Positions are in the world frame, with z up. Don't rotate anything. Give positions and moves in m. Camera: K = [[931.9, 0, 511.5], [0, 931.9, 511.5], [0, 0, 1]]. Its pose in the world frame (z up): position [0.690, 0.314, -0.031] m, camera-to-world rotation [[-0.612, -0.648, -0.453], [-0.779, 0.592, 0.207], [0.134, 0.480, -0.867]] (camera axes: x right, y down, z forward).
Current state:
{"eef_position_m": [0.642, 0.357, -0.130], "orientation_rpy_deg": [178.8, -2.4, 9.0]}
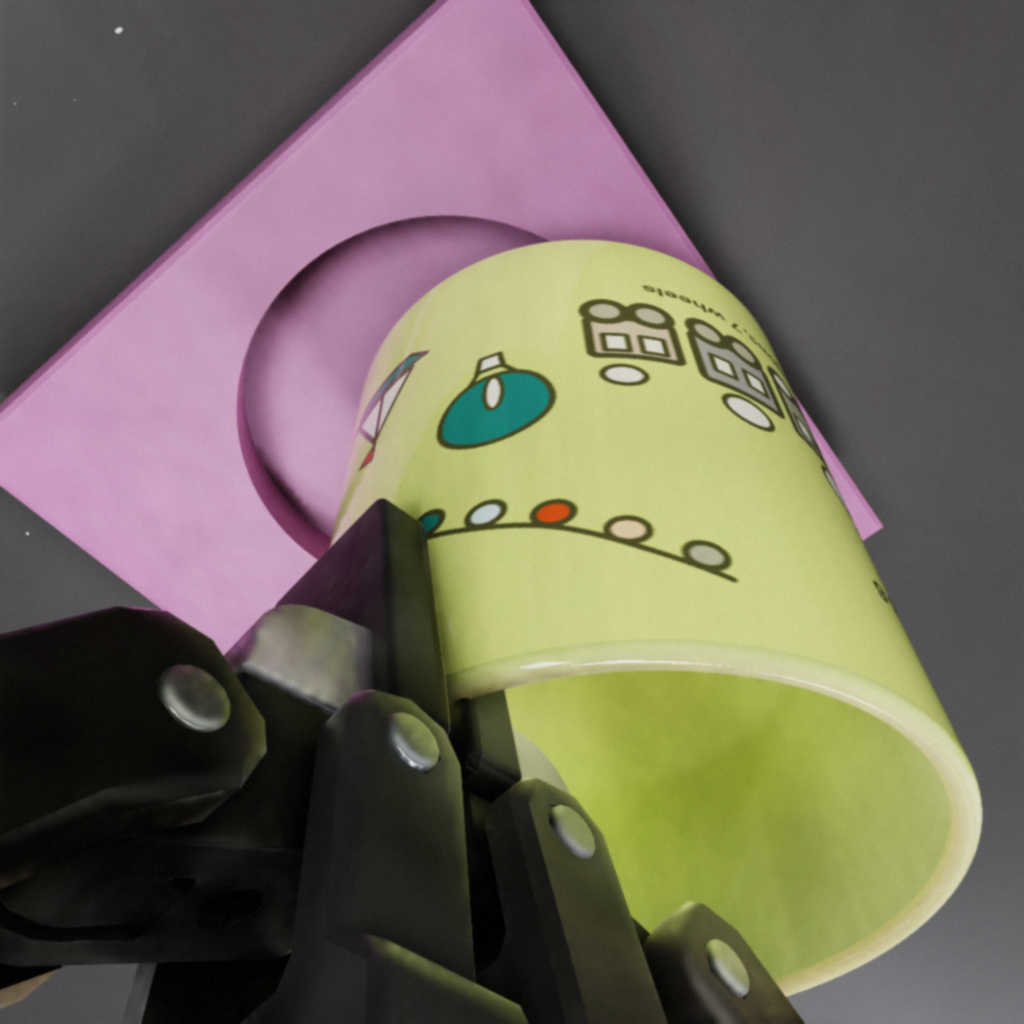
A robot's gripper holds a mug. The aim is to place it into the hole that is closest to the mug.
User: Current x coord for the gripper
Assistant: 0.642 m
